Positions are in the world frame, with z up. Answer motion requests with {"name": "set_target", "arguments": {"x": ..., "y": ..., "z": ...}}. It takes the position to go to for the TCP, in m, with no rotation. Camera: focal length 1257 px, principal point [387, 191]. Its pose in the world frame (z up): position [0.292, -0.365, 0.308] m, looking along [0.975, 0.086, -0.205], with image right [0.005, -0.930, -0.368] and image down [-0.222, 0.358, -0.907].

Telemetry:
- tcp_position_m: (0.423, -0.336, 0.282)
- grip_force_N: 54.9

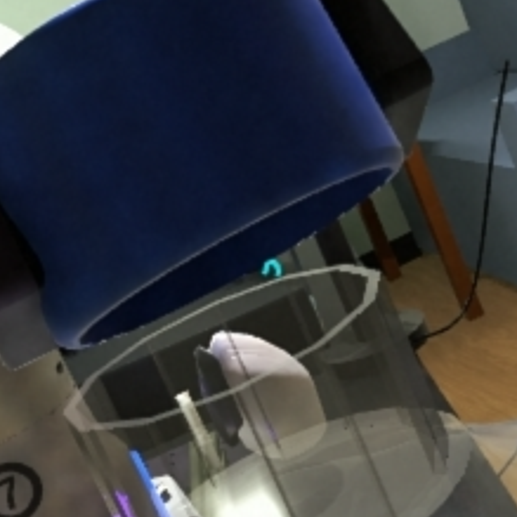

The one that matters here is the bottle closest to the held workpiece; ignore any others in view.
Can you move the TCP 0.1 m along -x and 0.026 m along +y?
{"name": "set_target", "arguments": {"x": 0.323, "y": -0.310, "z": 0.282}}
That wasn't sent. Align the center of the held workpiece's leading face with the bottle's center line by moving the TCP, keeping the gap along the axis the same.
{"name": "set_target", "arguments": {"x": 0.420, "y": -0.331, "z": 0.282}}
